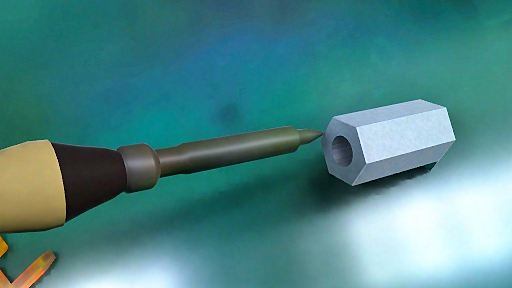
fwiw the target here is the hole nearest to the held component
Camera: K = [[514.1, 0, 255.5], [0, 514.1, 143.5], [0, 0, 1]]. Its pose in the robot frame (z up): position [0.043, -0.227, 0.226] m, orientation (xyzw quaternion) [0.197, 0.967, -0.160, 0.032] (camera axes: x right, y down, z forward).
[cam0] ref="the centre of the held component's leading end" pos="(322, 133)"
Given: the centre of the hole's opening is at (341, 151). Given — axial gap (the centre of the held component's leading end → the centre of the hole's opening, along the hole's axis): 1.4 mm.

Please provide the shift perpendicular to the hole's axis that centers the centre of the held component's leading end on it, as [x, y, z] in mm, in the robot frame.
[-1.5, 8.0, 2.5]
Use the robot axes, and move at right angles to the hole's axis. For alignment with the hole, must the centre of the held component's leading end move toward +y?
Yes
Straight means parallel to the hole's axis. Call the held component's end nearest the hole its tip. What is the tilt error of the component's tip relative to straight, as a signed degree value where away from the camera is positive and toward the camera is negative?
+3°
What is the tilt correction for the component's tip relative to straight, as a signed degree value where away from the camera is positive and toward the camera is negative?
-3°
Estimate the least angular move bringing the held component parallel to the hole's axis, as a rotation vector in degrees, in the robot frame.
[0, 3, 0]
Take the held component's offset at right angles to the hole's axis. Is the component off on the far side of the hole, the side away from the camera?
Yes
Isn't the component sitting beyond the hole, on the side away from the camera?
Yes
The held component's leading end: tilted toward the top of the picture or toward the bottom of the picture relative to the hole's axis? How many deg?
Down, 1°
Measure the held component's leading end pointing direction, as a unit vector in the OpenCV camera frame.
[0.83, -0.15, 0.53]
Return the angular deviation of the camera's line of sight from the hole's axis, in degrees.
52°
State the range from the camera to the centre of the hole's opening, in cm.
15.4 cm
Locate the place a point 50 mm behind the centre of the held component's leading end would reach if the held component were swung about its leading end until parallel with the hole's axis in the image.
(167, 166)
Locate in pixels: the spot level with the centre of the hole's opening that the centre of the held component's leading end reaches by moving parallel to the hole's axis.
(325, 132)
